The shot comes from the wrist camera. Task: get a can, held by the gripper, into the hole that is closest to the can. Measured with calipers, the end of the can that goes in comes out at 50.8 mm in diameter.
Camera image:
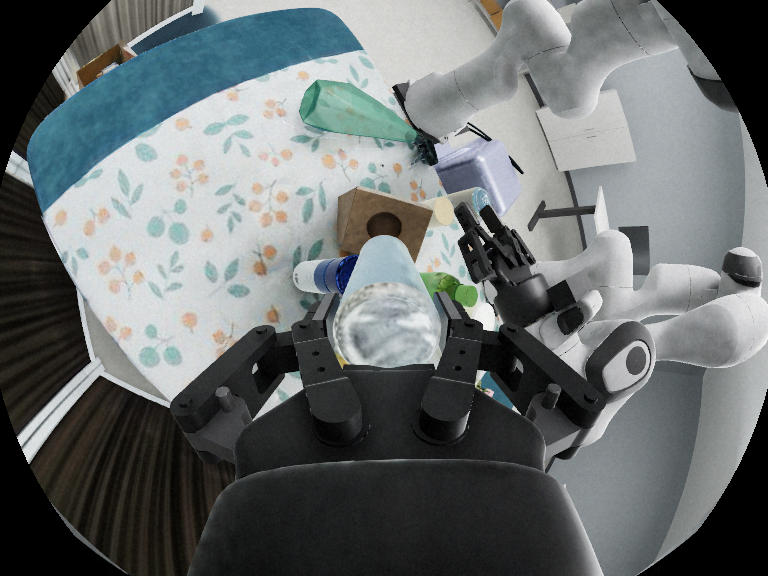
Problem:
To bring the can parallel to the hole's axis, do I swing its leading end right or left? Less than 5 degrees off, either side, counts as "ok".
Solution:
ok
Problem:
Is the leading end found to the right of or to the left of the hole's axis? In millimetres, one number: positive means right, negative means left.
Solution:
-0.6
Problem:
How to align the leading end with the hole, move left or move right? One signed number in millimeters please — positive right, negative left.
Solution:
0.6
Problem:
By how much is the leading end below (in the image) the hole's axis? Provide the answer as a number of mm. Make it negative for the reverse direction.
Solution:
-0.4
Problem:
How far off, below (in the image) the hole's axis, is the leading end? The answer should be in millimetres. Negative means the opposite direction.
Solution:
-0.4
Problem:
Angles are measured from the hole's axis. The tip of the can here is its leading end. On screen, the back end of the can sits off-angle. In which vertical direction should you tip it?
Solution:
Down
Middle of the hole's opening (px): [384, 230]
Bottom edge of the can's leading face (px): [384, 284]
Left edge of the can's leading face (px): [358, 260]
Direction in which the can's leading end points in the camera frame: [-0.01, -0.35, 0.94]
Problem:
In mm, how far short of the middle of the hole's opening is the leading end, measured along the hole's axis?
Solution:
Hard to tell when looking along the axis: about 104 to 144 mm. A side view would help.
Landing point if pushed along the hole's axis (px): [383, 230]
